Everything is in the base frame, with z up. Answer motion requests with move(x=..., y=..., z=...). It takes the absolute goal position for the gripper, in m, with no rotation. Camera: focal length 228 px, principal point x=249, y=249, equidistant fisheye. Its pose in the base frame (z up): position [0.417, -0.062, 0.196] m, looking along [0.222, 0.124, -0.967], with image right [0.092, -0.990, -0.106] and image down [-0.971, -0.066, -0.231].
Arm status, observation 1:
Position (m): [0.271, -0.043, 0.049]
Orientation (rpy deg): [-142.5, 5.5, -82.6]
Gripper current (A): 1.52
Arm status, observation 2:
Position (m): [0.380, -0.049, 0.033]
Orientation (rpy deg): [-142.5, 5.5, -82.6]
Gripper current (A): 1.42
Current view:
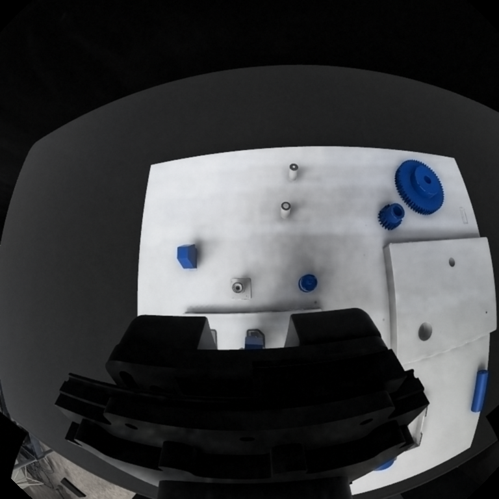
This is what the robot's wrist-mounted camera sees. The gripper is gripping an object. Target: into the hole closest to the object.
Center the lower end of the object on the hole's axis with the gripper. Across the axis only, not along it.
move(x=0.382, y=-0.051, z=0.033)
